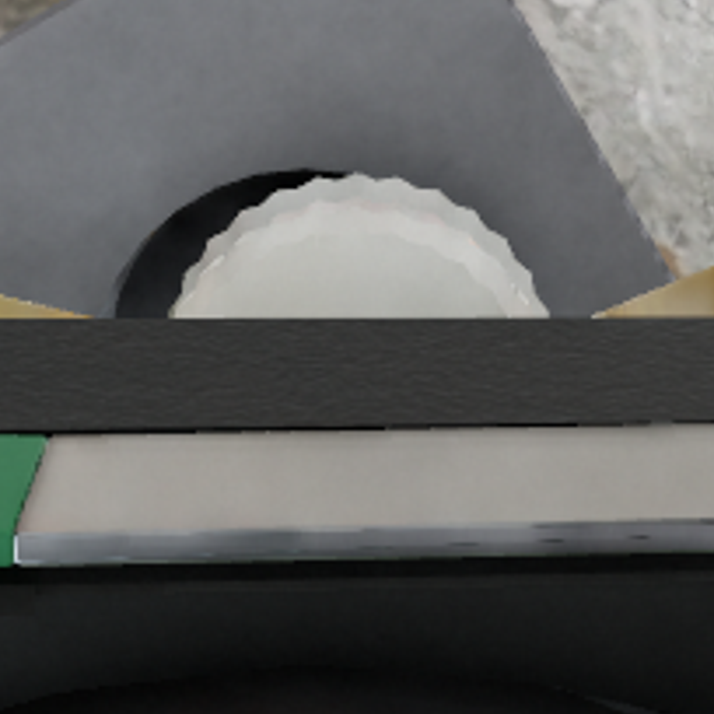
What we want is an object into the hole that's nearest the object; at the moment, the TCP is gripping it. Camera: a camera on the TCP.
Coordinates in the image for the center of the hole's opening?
(304, 386)
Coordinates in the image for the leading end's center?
(358, 370)
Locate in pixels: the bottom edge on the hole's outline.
(304, 600)
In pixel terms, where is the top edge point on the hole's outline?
(304, 169)
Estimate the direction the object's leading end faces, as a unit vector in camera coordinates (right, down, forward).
[0.03, -0.02, 1.00]
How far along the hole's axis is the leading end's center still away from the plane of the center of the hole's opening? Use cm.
Can't tell exactly from nearly end-on: roughly 0.00 to 1.20 cm. A look from the side would settle it.
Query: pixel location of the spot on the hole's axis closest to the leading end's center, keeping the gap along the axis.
(304, 388)
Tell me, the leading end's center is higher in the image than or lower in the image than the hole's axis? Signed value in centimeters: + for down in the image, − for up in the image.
-0.15
